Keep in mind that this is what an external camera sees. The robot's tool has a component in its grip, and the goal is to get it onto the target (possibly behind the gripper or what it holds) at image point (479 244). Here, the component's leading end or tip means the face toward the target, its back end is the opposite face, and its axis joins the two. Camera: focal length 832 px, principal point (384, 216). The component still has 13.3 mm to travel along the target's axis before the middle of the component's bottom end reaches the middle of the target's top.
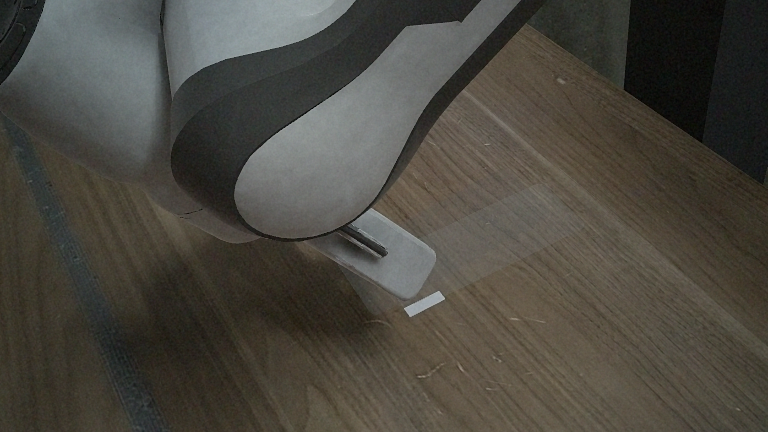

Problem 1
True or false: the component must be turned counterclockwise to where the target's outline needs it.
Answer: False
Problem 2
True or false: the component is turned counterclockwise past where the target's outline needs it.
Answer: True
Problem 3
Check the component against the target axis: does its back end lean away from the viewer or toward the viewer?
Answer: Toward
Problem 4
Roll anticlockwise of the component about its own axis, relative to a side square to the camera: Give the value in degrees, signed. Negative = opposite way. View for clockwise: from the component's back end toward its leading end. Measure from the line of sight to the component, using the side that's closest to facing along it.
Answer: 25
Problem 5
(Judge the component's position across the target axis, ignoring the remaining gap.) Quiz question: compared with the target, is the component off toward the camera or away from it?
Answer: Toward it
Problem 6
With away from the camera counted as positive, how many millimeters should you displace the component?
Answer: 2.1 mm
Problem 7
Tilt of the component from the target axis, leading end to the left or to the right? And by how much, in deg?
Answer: 1° right
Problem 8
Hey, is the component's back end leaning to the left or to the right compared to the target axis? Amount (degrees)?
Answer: 1° left
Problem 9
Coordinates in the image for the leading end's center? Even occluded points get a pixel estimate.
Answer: (443, 237)
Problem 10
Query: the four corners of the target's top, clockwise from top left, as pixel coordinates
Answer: (369, 260), (541, 180), (591, 228), (409, 317)
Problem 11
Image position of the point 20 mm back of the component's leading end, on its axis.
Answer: (440, 221)
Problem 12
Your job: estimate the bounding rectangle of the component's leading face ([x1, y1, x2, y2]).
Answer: [334, 165, 553, 318]
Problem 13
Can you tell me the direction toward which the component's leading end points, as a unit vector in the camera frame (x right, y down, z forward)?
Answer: [0.15, 0.61, 0.78]
